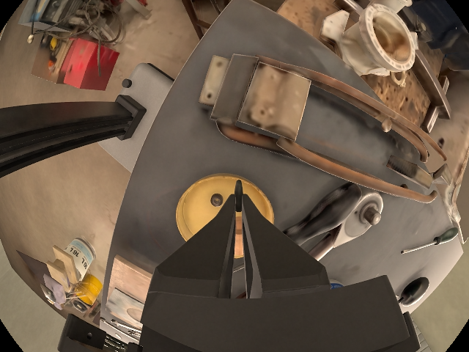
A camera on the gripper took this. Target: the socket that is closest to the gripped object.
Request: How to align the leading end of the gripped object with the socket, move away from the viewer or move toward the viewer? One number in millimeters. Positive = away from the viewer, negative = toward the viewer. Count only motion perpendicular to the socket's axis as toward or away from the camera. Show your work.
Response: Leading end at (238, 209), socket at (239, 225)
Gap along the axis ≈ 18.8 mm
Pushed straight in, it lands at (238, 229)
Its miss has a component of 4.0 px toward the viewer
Scale that way ≈ 1.03 px/mm
Offset = 4.0 / 1.03 = 3.9 mm
Answer: 3.9

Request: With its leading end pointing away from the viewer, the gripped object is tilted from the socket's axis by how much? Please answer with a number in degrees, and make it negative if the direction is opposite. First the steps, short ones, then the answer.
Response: If it were straight, the gripped object would be seen about 47° from end-on
It's seen about 43° from end-on
Its back end leans 47 - 43 = 4° toward the viewer, so its leading end points away from the viewer
Answer: 4
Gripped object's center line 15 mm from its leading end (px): (238, 192)
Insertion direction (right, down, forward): [0.02, 0.84, 0.54]
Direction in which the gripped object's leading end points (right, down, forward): [0.02, 0.80, 0.60]
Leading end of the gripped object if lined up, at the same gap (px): (239, 205)
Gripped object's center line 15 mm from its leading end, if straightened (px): (238, 191)
